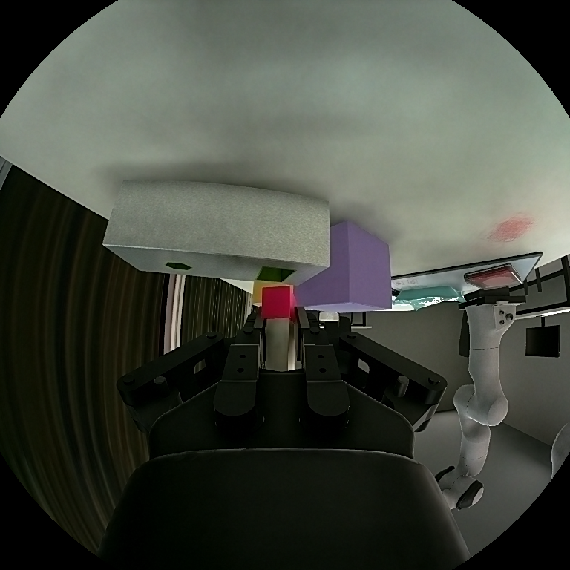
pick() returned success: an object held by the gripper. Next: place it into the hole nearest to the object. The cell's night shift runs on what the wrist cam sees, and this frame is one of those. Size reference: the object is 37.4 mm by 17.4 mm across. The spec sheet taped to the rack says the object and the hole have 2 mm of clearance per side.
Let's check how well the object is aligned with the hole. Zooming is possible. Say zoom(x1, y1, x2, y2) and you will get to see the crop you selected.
zoom(200, 240, 380, 420)
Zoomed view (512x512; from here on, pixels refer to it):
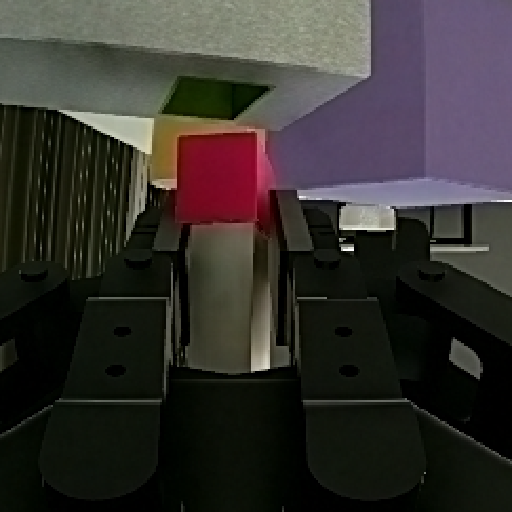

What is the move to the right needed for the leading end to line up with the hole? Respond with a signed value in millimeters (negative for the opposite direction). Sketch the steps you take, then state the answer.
Leading end at (231, 157), hole at (210, 101)
Gap along the axis ≈ 16.3 mm
Pushed straight in, it lands at (234, 92)
Its miss has a component of 23.6 px to the right
Scale that way ≈ 3.92 px/mm
Offset = 23.6 / 3.92 = 6.0 mm
Answer: -6.0

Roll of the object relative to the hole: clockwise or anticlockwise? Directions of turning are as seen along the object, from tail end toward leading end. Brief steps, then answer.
Across its leading end, its midline runs from (196, 159) to (266, 155)
Matched to the hole, that would run from (195, 155) to (265, 160)
So it's rolled about 23° anticlockwise
Answer: anticlockwise

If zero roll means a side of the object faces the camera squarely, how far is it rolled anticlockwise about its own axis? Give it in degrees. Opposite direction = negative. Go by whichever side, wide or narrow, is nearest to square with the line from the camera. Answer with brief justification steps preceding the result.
Across its leading end, its midline runs from (196, 159) to (266, 155)
Square to the camera, that would run from (195, 157) to (267, 157)
So it's rolled about 10° anticlockwise
Answer: 10

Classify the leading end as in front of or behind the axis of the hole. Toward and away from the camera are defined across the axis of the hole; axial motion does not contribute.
in front

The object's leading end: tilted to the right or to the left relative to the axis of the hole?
left

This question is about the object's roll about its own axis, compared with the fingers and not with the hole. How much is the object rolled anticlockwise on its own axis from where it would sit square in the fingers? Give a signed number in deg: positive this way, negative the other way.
10

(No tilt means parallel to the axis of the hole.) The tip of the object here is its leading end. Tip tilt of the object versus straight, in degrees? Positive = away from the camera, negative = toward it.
+9°
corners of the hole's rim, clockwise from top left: (181, 77), (271, 87), (232, 120), (161, 113)
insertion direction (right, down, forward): [0.05, -0.98, 0.19]
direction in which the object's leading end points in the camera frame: [-0.01, -0.94, 0.33]
